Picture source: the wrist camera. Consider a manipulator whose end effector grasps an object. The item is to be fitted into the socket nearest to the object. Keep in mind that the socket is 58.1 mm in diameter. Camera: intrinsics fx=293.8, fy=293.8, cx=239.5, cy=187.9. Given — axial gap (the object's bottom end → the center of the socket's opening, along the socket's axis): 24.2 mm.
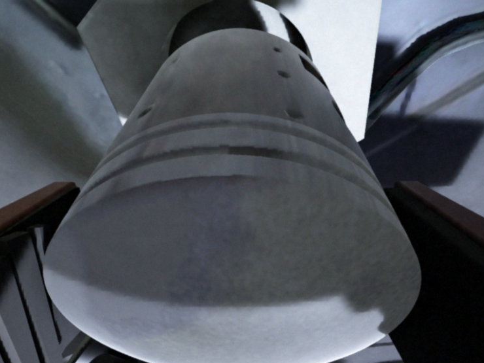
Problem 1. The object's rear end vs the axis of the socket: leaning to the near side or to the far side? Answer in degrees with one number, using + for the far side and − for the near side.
0
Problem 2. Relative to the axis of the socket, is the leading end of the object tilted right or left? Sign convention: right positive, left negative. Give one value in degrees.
-1
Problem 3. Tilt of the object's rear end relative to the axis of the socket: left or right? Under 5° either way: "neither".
neither
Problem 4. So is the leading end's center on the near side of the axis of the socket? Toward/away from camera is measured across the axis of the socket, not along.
No
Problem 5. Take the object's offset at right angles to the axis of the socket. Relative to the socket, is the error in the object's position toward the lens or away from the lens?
Away from the lens
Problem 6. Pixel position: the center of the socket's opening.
(235, 89)
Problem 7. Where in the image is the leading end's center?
(238, 128)
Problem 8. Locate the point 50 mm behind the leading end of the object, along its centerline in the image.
(234, 260)
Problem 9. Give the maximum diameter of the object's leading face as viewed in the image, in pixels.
183 px
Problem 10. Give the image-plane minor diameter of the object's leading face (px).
166 px
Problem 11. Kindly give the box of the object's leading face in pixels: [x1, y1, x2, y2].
[147, 28, 330, 194]
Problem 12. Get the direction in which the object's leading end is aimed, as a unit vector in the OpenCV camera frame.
[0.02, -0.65, 0.76]
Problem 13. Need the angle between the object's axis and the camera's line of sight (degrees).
29°
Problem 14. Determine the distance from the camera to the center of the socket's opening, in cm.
11.6 cm
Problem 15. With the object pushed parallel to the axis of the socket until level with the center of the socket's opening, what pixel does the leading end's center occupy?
(241, 95)
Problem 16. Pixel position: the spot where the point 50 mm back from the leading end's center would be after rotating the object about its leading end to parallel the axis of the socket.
(227, 261)
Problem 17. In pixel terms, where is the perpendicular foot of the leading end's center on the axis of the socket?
(231, 121)
